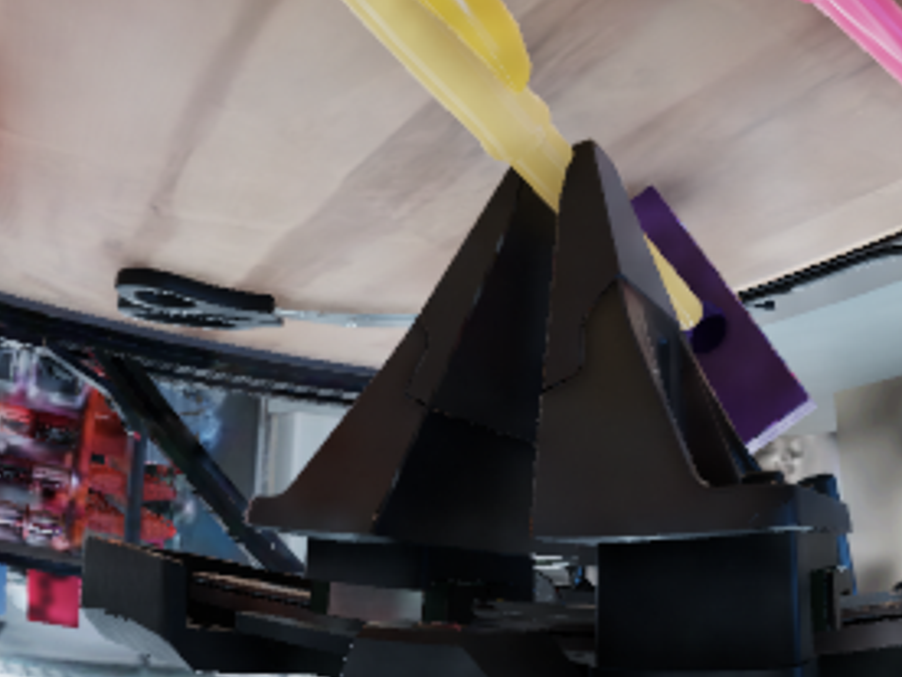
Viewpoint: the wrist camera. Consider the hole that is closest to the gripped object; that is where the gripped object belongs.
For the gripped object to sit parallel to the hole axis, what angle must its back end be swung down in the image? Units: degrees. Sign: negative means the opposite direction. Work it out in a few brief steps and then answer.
Leading end at (686, 314)
50 mm back along its center line: (601, 222)
If it were straight, that would be at (621, 261)
The difference has a component of 44.0 px up in the image
At about 4.93 px/mm, that's 44.0 / 4.93 = 8.9 mm
Its back end leans asin(8.9 / 50) = 10° that way, so its leading end points down in the image
Answer: +10

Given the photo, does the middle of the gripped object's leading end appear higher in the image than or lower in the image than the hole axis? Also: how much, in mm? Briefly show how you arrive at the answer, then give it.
Leading end at (686, 314), hole at (700, 327)
Gap along the axis ≈ 6.2 mm
Pushed straight in, it lands at (692, 319)
Its miss has a component of 8.8 px up in the image
Scale that way ≈ 3.84 px/mm
Offset = 8.8 / 3.84 = 2.3 mm
Answer: Higher, 2.3 mm

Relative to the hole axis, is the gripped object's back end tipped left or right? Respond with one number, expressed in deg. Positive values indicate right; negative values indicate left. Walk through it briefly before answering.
Leading end at (686, 314)
50 mm back along its center line: (601, 222)
If it were straight, that would be at (621, 261)
The difference has a component of 19.6 px left
At about 5.0 px/mm, that's 19.6 / 5.0 = 3.9 mm
Its back end leans asin(3.9 / 50) = 4° that way, so its leading end points right
Answer: -4

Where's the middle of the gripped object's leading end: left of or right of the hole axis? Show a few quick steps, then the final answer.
Leading end at (686, 314), hole at (700, 327)
Gap along the axis ≈ 6.2 mm
Pushed straight in, it lands at (692, 319)
Its miss has a component of 7.0 px left
Scale that way ≈ 3.88 px/mm
Offset = 7.0 / 3.88 = 1.8 mm
Answer: Left
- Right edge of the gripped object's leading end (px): (704, 311)
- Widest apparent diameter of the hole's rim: 55 px
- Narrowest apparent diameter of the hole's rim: 51 px
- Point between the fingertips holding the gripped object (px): (560, 154)
